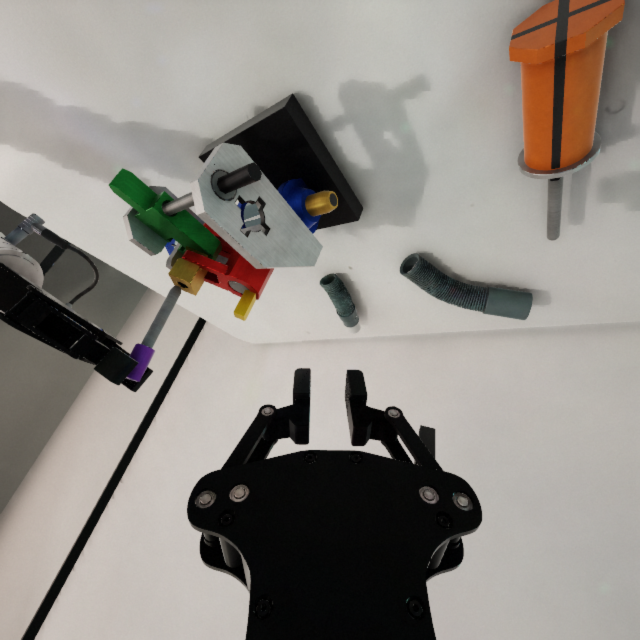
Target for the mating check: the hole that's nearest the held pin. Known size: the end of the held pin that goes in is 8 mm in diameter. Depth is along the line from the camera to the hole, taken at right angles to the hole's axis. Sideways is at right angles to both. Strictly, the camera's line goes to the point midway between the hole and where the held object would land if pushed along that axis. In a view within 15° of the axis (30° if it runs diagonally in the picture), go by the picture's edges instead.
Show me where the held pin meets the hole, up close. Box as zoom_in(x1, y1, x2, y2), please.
zoom_in(110, 240, 210, 340)
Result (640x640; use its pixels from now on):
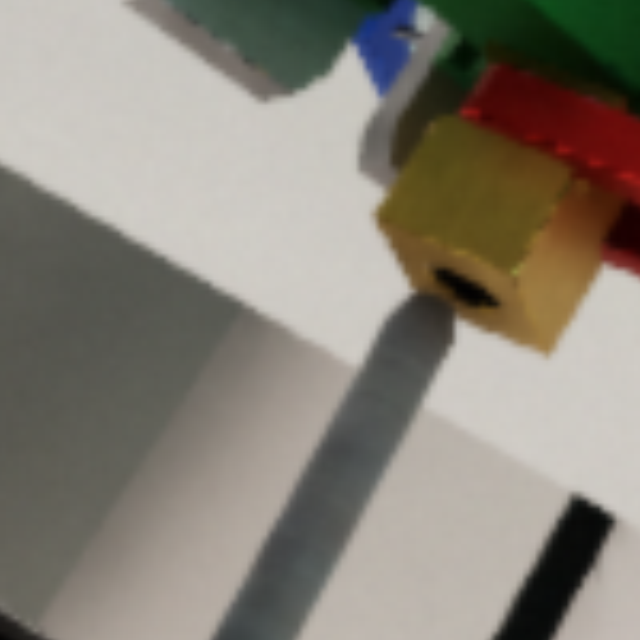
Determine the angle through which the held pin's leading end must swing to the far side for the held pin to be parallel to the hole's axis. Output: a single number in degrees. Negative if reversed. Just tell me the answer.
-2
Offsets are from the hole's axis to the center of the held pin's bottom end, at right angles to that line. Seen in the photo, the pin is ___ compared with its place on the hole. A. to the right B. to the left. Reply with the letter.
B
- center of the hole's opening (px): [464, 289]
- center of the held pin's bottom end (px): [436, 300]
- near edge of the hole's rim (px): [470, 280]
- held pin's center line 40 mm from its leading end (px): [281, 591]
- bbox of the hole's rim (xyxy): [429, 268, 498, 310]
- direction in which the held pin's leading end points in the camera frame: [0.27, -0.88, 0.40]
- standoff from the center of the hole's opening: 2.9 mm
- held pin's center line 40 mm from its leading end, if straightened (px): [262, 585]
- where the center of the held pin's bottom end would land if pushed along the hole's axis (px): [447, 281]
